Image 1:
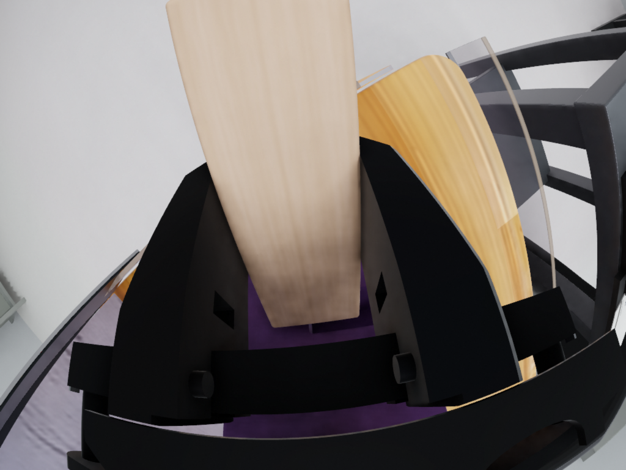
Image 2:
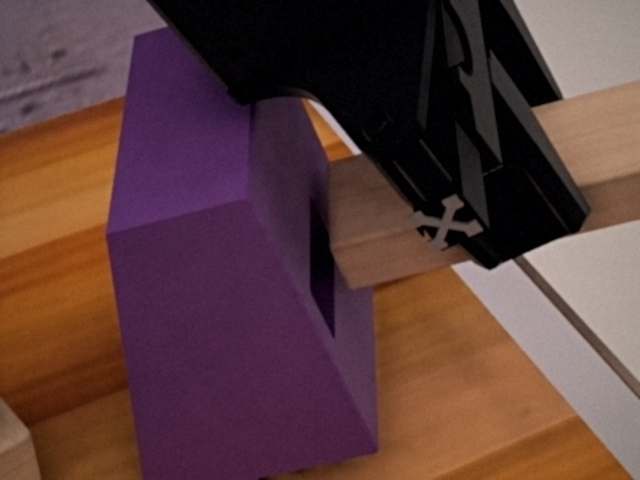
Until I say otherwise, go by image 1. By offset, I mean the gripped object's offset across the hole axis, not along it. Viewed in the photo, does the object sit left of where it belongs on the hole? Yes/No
Yes
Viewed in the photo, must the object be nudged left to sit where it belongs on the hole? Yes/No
No
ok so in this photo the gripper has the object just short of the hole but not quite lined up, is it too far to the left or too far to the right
too far to the left
